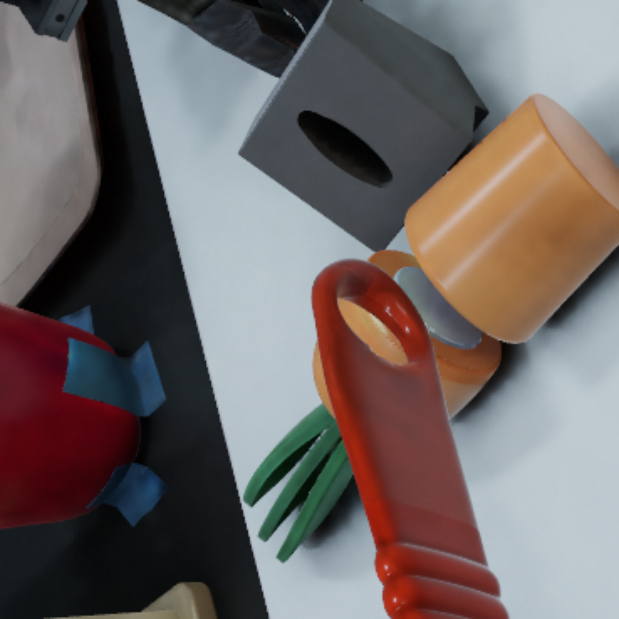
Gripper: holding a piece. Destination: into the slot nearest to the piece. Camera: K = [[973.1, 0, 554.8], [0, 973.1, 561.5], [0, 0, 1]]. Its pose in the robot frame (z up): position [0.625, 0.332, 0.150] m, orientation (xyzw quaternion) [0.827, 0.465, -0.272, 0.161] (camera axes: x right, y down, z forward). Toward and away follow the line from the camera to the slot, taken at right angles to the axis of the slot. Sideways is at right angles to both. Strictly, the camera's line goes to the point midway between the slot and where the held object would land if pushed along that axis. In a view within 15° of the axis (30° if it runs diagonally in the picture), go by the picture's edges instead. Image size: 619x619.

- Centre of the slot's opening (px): (346, 150)
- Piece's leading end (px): (355, 272)
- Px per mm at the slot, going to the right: 4.7
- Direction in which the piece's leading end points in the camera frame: [-0.31, -0.81, 0.49]
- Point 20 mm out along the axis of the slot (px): (333, 190)
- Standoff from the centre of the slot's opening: 68 mm
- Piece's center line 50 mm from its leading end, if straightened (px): (309, 460)
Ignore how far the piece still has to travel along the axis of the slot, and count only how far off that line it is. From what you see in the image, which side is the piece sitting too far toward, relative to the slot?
The right
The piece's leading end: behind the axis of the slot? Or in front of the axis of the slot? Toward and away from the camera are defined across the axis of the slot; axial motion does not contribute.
In front
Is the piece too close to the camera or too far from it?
Too close
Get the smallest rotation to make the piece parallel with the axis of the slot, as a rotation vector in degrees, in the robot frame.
[2, -21, -2]
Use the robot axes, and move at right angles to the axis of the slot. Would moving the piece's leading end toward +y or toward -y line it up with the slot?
-y
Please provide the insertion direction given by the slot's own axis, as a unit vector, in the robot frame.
[-0.83, 0.00, -0.55]
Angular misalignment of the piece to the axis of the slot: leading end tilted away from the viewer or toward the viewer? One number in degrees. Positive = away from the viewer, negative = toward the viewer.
-5
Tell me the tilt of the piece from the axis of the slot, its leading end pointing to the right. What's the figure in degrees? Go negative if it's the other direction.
-21
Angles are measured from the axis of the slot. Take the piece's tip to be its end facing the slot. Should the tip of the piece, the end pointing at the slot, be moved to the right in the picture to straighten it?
Yes
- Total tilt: 21 deg
